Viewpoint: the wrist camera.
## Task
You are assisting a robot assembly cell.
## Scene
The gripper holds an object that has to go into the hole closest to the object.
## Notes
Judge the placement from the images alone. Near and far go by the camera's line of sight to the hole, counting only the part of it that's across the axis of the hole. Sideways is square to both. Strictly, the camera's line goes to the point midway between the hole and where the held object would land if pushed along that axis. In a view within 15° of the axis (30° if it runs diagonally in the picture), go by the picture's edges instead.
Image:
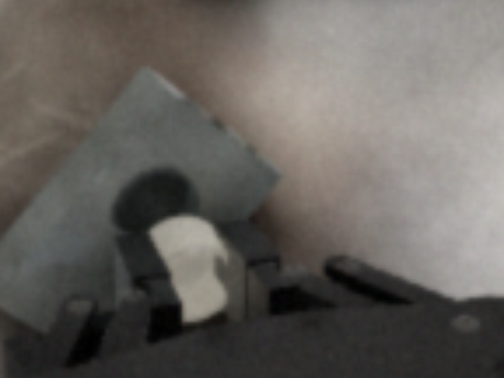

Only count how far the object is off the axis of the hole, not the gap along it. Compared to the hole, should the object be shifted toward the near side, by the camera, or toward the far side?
Toward the near side, 11.5 mm.
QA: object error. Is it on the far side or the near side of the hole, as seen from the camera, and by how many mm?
Far side, 11.5 mm
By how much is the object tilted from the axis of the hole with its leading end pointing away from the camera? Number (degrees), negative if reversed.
0
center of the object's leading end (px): [177, 252]
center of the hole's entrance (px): [156, 210]
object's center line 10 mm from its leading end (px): [188, 274]
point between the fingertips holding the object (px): [184, 267]
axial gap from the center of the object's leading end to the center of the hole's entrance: 0.6 mm
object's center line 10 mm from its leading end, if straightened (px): [191, 273]
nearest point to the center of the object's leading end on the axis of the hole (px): [156, 211]
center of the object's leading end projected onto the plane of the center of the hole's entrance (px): [176, 251]
